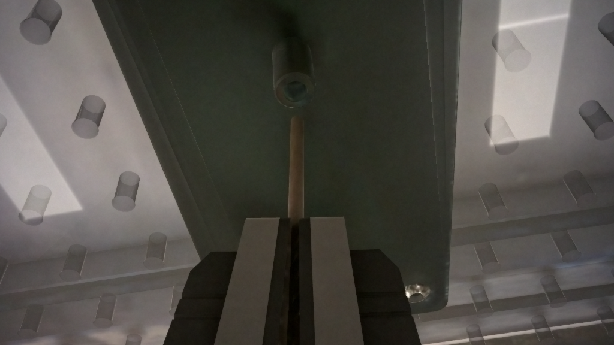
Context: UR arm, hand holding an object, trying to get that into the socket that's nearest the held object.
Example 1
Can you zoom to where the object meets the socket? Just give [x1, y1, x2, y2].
[180, 40, 400, 260]
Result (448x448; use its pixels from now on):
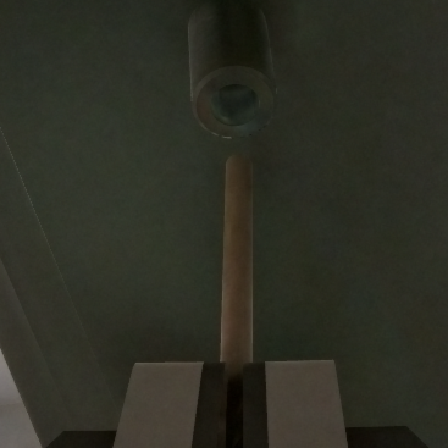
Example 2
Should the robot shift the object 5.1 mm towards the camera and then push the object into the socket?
Not yet. Swing the object's tail end 4° right, pivoting on its leading end. Then make that move, and guide it straight in.
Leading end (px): [239, 163]
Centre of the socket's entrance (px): [235, 105]
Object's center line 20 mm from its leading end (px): [236, 312]
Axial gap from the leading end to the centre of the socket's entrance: 2.0 mm
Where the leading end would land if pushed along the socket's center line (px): [237, 150]
